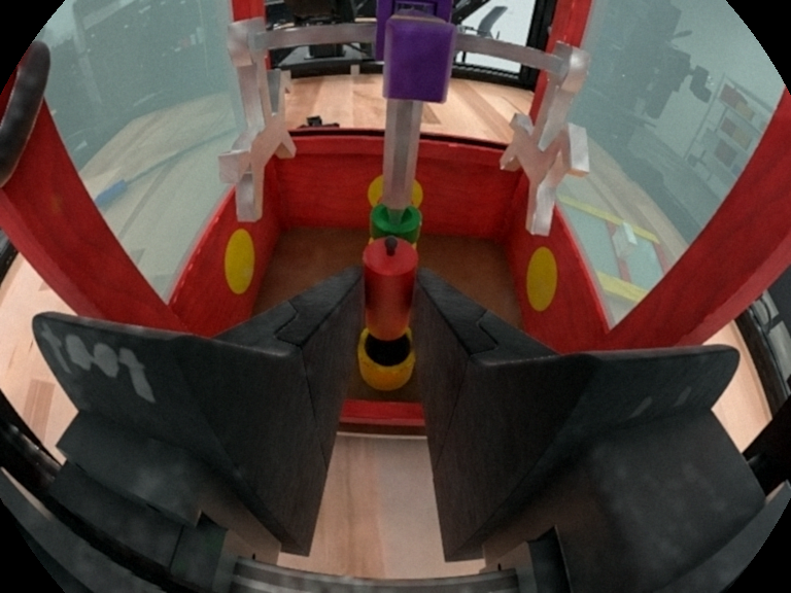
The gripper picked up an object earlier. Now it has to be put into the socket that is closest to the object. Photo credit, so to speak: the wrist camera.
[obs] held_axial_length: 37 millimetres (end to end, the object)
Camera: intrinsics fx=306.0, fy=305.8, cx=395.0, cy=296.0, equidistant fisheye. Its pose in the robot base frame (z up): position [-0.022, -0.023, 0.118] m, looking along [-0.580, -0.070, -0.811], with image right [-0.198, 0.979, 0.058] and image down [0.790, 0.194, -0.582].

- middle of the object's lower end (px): (387, 323)
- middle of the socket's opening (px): (387, 345)
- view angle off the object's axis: 34°
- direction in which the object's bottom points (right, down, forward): [-0.05, 0.62, 0.78]
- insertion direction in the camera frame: [-0.06, 0.58, 0.81]
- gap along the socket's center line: 3 mm
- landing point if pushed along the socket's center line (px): (386, 328)
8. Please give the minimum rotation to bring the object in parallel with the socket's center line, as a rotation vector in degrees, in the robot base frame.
[-1, 3, 0]
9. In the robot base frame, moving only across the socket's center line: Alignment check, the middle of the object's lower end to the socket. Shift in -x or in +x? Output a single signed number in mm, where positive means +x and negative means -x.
+6
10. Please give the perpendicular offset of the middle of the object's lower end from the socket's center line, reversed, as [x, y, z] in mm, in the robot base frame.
[6.4, 1.7, 0.0]
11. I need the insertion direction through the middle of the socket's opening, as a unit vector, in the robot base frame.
[0.00, 0.00, -1.00]
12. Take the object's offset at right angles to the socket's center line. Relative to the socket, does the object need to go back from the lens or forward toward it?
Forward toward the lens, 7 mm.
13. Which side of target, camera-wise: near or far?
Far.
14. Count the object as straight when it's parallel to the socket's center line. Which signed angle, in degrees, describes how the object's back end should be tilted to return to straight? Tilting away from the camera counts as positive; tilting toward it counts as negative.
-3°
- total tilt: 3°
